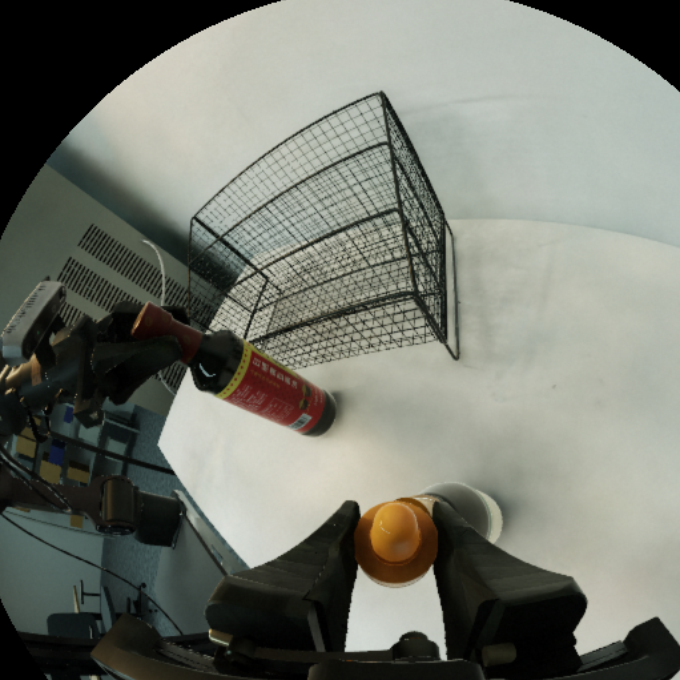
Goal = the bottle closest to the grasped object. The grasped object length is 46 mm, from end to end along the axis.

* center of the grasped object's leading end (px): (395, 550)
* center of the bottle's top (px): (405, 525)
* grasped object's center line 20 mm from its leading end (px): (395, 540)
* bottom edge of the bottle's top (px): (408, 554)
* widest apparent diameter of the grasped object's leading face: 77 px
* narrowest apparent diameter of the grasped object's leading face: 73 px
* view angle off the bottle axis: 24°
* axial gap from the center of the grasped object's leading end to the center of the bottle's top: 12 mm
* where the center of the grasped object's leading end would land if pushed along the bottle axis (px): (407, 548)
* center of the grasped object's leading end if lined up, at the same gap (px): (393, 525)
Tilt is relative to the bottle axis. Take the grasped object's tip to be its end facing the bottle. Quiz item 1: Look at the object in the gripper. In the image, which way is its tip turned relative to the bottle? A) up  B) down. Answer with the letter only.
B
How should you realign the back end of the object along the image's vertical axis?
Tilt it down
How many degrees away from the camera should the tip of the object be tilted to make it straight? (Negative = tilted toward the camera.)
-27°
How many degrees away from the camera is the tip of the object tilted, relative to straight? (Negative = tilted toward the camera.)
27°
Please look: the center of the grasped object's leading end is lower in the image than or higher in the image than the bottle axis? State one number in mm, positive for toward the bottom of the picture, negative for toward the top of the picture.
10
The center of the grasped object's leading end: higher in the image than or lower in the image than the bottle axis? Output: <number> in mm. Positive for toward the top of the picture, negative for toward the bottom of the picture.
-10
